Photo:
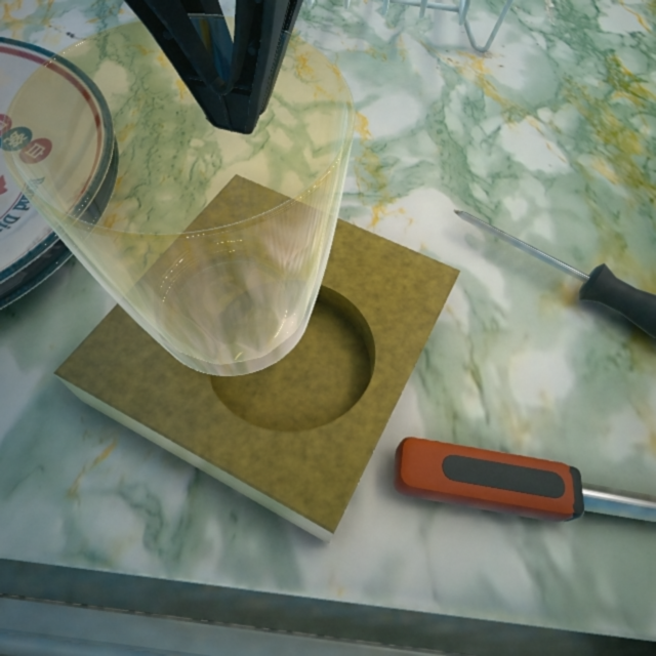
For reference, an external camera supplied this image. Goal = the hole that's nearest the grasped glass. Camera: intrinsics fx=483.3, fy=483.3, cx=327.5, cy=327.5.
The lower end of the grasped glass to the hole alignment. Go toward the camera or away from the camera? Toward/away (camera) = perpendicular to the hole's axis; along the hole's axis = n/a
toward
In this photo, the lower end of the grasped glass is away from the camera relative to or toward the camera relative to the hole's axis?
away
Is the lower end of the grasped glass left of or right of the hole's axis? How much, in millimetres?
20.0 mm left
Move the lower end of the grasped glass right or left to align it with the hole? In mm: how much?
20.0 mm right
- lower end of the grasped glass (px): [234, 309]
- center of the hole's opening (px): [291, 349]
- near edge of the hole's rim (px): [303, 430]
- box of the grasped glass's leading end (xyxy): [158, 250, 309, 377]
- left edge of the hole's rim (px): [204, 360]
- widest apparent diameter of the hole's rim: 171 px
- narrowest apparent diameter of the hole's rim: 151 px
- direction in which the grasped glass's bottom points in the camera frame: [-0.04, 0.50, 0.86]
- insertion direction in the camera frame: [-0.05, 0.50, 0.86]
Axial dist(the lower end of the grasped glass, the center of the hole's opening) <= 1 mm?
yes
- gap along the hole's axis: 0.7 mm
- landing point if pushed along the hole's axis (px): [235, 310]
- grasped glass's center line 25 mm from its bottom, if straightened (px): [226, 272]
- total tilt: 1 deg
